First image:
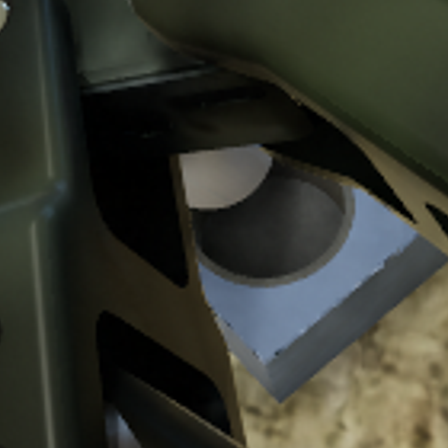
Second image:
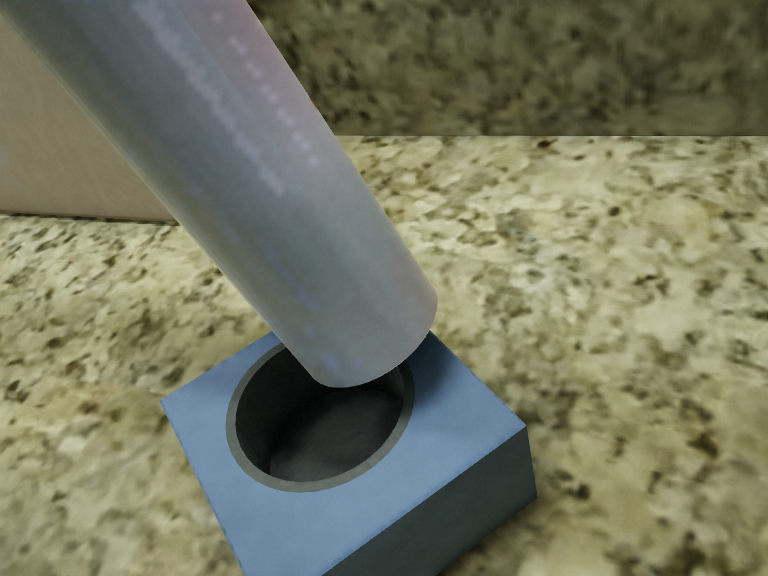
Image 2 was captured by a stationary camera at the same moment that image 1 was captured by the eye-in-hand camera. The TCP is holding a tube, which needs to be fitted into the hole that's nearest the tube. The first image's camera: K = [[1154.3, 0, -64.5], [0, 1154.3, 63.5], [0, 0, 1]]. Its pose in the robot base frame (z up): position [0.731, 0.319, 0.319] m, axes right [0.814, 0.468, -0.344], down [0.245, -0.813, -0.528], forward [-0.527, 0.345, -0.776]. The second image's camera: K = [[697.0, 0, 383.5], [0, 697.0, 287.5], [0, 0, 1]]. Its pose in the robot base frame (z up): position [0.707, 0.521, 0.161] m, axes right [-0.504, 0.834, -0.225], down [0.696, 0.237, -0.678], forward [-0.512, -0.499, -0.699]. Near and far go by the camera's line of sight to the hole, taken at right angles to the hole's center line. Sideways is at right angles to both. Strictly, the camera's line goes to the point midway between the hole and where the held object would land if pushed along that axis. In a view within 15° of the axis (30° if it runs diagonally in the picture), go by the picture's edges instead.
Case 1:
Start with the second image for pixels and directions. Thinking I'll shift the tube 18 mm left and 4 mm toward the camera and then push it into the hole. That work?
Not yet. Swing the tube's tail end 12.9 degrees right and 14.9 degrees toward the camera, pivoting on its bottom. Then make that move, and guide it straight in.
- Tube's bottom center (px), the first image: [210, 145]
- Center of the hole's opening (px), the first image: [263, 205]
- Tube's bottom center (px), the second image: [373, 332]
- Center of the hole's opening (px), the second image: [318, 401]
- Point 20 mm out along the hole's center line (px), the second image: [291, 348]
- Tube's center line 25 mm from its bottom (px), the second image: [313, 252]
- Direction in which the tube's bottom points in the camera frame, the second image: [0.50, 0.70, 0.50]
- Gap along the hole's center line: 10 mm
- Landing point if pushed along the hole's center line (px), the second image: [383, 358]
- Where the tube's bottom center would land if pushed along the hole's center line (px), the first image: [215, 162]

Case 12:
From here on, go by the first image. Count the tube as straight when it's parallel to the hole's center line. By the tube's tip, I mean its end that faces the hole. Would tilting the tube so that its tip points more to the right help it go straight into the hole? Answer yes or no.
no
